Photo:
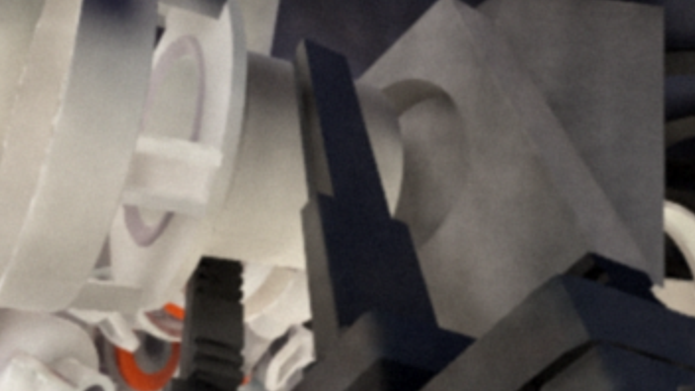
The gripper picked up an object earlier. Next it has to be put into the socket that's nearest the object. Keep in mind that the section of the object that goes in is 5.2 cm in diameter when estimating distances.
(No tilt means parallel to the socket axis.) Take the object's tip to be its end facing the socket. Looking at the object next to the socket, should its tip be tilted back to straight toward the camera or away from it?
Its tip should be tilted back away from the camera.
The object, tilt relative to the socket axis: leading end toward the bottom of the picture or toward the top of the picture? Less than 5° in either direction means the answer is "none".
up
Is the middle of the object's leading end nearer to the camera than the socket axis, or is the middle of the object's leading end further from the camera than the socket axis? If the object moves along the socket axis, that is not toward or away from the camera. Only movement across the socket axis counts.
nearer
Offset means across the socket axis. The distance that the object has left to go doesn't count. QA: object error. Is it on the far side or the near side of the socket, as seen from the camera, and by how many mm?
Near side, 11.2 mm
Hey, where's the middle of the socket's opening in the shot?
(391, 166)
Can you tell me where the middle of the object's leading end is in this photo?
(345, 175)
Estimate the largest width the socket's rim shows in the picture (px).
188 px
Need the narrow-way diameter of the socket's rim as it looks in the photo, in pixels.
129 px
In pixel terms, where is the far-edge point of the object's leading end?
(304, 156)
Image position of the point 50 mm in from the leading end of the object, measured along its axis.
(174, 140)
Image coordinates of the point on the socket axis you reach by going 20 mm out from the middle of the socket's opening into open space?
(343, 147)
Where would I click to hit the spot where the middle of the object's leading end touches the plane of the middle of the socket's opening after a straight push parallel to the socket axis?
(407, 198)
